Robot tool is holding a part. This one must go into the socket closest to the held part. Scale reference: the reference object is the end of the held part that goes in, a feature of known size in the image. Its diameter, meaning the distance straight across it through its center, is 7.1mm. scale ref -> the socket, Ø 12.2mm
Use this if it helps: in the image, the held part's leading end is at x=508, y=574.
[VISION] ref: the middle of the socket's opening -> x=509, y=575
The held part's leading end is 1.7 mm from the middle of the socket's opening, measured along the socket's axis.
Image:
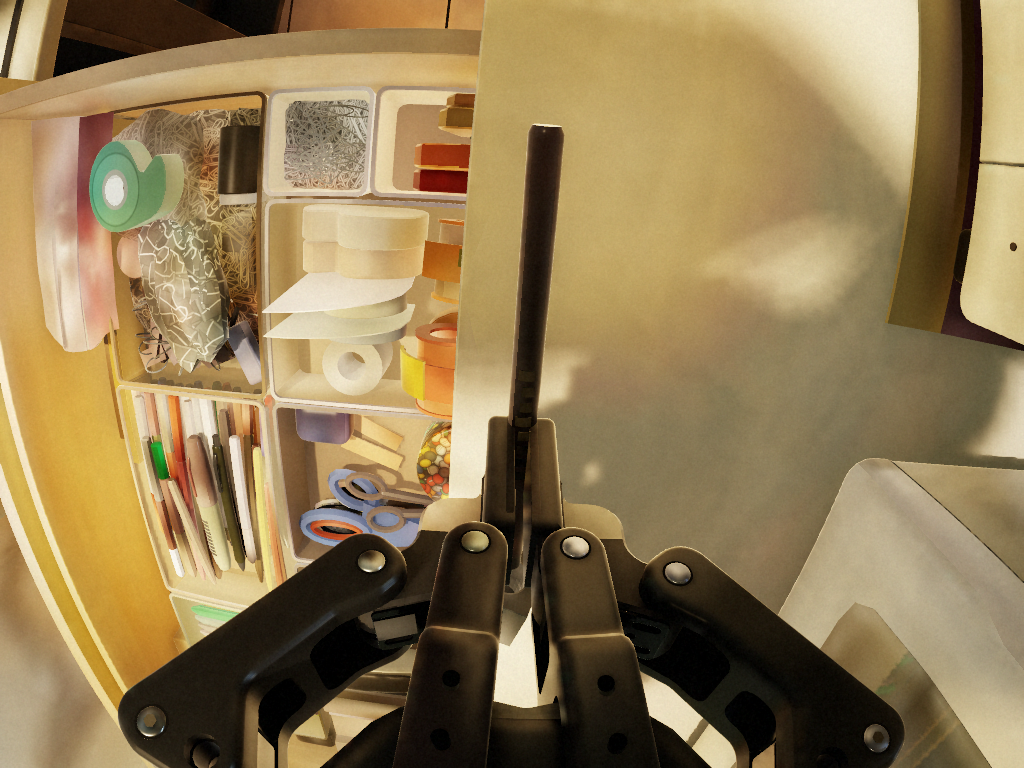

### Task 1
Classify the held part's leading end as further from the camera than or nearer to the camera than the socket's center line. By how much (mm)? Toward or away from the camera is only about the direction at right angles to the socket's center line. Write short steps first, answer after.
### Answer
Leading end at x=508, y=574, socket at x=509, y=575
Gap along the axis ≈ 1.7 mm
Pushed straight in, it lands at x=507, y=576
Its miss has a component of 1.0 px nearer to the camera
Scale that way ≈ 2.8 px/mm
Offset = 1.0 / 2.8 = 0.4 mm
So: Nearer, 0.4 mm
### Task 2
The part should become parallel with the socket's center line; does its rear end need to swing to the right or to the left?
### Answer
Right
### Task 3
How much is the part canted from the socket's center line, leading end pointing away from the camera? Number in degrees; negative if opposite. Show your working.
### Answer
Leading end at x=508, y=574
50 mm back along its center line: x=519, y=454
If it were straight, that would be at x=541, y=492
The difference has a component of 32.2 px further from the camera
At about 3.29 px/mm, that's 32.2 / 3.29 = 9.8 mm
Its rear end leans asin(9.8 / 50) = 11° that way, so its leading end points nearer to the camera
So: -11
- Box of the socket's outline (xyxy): [490, 558, 527, 593]
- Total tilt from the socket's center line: 15°
